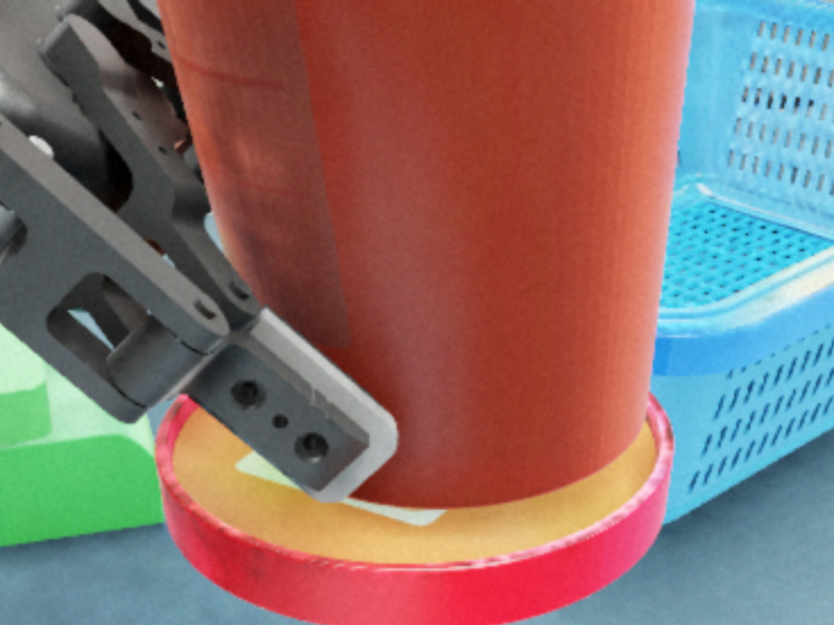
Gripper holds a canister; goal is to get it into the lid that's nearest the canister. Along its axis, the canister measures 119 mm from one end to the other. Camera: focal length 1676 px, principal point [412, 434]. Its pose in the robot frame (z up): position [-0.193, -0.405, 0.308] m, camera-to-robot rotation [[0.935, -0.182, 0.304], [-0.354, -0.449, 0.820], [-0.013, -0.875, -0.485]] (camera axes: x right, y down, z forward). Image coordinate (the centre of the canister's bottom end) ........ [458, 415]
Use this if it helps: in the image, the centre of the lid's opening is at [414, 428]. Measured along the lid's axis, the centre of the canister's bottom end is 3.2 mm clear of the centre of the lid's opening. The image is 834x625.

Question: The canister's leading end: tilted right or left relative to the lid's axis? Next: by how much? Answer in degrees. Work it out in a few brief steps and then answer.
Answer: Leading end at [458, 415]
50 mm back along its center line: [443, 205]
If it were straight, that would be at [458, 205]
The difference has a component of 15.2 px left
At about 4.79 px/mm, that's 15.2 / 4.79 = 3.2 mm
Its top leans asin(3.2 / 50) = 4° that way, so its leading end points right
Answer: 4° right
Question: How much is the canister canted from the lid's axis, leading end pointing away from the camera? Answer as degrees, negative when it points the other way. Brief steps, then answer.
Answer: If it were straight, the canister would be seen about 62° from end-on
It's seen about 62° from end-on
Its top leans 62 - 62 = 0°
Answer: 0
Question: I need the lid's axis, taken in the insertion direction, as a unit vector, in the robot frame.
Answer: [0.00, 0.00, -1.00]
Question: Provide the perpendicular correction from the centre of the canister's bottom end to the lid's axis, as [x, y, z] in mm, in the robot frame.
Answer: [-9.2, 3.9, 0.0]
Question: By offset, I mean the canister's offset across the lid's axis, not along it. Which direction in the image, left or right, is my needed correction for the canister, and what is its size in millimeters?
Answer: Left, 9.9 mm
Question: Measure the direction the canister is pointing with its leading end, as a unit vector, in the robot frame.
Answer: [0.06, -0.03, -1.00]
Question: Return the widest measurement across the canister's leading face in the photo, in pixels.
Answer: 374
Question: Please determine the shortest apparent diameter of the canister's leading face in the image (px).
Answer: 175
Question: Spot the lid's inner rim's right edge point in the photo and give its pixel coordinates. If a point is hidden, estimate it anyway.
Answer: [660, 426]
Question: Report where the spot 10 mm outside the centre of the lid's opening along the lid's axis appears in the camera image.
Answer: [413, 388]
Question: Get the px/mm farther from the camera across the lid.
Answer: 2.1
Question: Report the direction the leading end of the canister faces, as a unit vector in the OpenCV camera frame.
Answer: [0.08, 0.88, 0.47]
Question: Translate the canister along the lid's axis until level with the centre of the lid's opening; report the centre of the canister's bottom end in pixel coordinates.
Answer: [458, 428]
